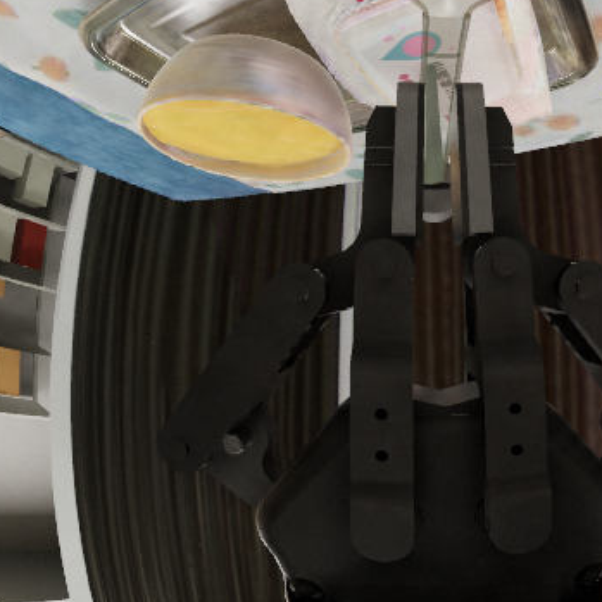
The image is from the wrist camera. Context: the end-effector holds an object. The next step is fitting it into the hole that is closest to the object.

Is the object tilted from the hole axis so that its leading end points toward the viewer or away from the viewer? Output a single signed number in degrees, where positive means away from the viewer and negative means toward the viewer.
-7

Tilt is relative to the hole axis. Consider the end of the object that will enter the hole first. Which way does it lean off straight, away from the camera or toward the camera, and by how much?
Toward the camera, 7°

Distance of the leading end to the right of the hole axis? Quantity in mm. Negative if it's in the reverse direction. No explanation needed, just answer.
-2

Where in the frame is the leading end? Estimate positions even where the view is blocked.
[429, 183]

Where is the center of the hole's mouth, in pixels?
[435, 186]

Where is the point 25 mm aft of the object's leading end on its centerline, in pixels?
[432, 151]

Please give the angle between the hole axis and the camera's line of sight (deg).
17

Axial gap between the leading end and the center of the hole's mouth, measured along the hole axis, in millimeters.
2 mm

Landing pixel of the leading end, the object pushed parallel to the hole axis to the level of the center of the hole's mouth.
[429, 184]
